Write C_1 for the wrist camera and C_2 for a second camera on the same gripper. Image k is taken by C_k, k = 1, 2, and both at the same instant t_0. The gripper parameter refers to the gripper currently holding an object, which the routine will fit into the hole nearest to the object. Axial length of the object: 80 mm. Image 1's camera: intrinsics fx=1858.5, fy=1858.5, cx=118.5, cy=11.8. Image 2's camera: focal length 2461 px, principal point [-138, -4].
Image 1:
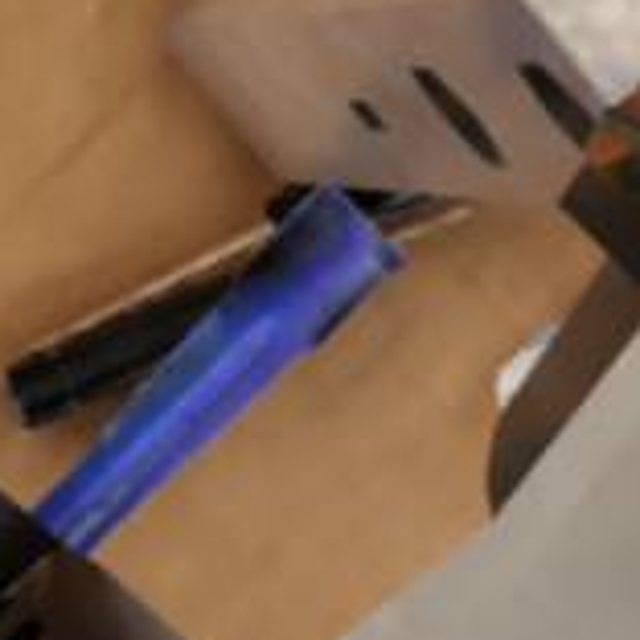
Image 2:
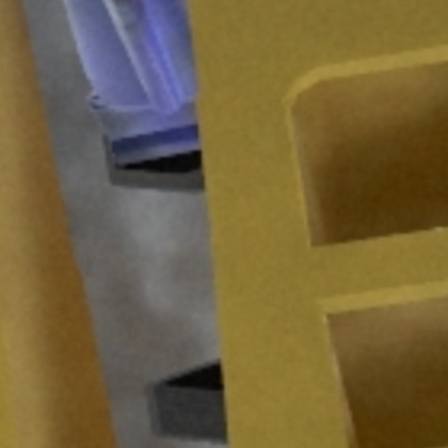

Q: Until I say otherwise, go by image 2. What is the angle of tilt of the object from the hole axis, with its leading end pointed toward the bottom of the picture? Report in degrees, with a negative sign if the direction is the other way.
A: 15
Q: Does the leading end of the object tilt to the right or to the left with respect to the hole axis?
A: right
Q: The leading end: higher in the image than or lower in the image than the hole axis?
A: higher
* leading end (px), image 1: [367, 218]
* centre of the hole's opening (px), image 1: [460, 117]
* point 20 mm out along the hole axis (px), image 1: [328, 255]
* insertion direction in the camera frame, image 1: [0.70, -0.66, 0.27]
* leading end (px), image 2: [185, 133]
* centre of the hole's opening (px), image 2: [194, 149]
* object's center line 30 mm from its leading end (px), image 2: [140, 25]
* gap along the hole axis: 13.9 mm
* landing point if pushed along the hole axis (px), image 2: [178, 130]
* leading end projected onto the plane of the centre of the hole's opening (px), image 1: [457, 124]
